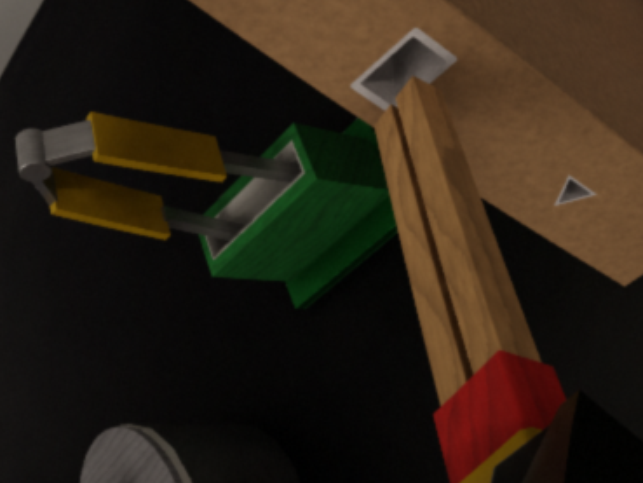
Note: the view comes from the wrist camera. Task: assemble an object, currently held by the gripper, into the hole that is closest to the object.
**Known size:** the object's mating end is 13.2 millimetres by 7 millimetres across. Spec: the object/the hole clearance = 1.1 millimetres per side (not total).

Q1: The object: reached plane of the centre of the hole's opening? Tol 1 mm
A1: No
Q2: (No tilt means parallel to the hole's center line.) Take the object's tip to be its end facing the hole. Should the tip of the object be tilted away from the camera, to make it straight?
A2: No
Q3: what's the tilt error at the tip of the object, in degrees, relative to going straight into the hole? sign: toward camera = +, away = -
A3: -7°
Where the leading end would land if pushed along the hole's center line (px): (406, 81)
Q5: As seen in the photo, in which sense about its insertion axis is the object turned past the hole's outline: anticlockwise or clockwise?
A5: anticlockwise
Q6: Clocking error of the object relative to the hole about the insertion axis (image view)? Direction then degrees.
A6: CCW 7 deg
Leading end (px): (407, 108)
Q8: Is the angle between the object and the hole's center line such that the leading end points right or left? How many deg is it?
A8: Left, 7°
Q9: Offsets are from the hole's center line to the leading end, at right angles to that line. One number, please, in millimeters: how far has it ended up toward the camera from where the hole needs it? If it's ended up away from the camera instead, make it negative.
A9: -2.2 mm
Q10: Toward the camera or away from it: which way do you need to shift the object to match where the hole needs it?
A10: Toward
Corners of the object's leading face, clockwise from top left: (412, 74), (442, 90), (402, 140), (373, 125)
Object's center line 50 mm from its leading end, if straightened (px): (421, 323)
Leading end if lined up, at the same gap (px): (404, 99)
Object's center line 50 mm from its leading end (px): (462, 294)
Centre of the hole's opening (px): (403, 72)
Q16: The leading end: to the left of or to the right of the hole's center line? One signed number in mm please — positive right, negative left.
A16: 0.4
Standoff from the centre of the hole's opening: 8.2 mm
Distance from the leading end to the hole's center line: 2.2 mm
